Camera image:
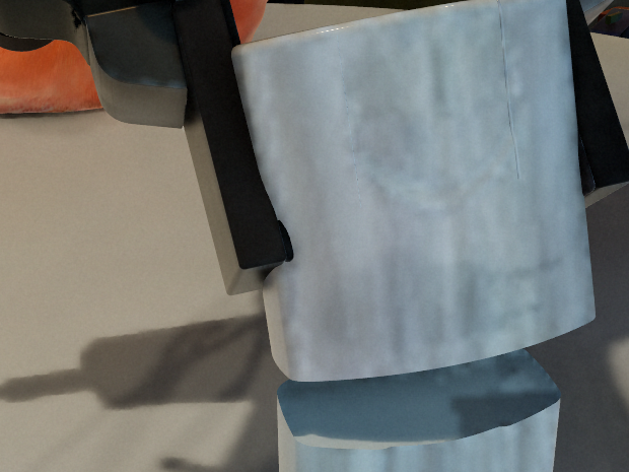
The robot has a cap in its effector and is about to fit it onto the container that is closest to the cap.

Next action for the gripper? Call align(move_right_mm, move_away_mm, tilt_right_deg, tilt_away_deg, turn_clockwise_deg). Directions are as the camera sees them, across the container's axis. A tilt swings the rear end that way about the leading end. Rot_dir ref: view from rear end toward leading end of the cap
align(-1.7, -3.7, 10, -13, 0)
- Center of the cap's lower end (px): (430, 336)
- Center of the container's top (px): (417, 389)
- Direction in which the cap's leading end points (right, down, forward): [0.16, 0.97, 0.20]
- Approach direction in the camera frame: [0.02, 0.90, 0.44]
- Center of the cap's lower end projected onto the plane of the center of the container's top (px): (429, 375)
